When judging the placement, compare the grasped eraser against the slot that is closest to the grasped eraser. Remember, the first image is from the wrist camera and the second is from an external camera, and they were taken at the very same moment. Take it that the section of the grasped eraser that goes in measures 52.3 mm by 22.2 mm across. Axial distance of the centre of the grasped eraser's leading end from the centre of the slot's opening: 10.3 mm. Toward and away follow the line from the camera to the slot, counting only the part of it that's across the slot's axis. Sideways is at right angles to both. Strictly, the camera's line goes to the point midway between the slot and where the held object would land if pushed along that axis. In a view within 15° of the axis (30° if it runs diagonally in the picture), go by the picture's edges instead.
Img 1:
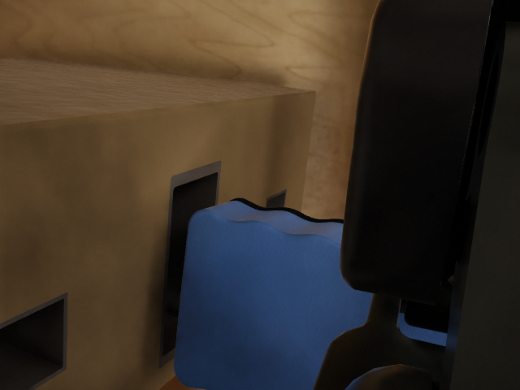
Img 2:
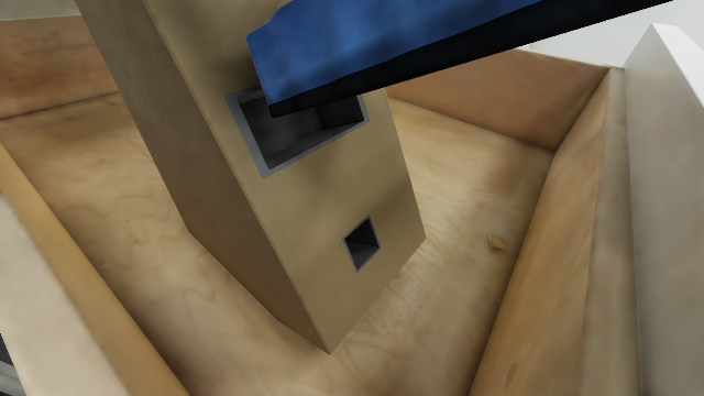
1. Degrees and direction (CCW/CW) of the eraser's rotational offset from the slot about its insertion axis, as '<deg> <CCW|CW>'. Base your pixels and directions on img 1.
5 CW
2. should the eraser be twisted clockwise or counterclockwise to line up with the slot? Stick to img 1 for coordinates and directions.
counterclockwise
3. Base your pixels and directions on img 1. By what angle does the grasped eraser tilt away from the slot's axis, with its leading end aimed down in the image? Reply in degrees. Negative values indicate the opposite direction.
1
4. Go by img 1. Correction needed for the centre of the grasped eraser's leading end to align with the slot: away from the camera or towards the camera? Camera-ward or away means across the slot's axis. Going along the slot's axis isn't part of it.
away
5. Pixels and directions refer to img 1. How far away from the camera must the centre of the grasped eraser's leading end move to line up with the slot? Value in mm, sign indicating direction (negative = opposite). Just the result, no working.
10.6
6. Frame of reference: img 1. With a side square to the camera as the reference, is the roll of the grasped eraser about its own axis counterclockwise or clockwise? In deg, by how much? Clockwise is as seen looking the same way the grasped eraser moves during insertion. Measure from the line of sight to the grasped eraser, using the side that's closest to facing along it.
counterclockwise, 23°
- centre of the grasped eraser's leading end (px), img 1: (198, 285)
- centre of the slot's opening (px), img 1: (190, 263)
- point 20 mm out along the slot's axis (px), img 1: (246, 279)
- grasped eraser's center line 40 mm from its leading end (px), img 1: (328, 323)
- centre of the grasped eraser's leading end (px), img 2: (316, 72)
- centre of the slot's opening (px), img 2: (312, 111)
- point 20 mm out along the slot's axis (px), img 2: (347, 99)
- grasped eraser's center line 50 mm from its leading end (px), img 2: (455, 10)
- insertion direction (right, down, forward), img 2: [-0.70, -0.03, 0.71]
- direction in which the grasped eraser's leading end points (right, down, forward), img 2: [-0.72, -0.04, 0.70]
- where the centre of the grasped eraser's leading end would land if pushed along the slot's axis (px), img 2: (299, 80)
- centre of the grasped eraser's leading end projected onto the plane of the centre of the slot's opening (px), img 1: (168, 276)
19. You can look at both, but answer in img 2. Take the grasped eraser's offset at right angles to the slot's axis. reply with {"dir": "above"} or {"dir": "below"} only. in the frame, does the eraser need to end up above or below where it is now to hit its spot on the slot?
{"dir": "below"}
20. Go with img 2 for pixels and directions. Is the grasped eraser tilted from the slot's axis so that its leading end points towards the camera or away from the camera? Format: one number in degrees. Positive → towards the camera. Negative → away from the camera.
1
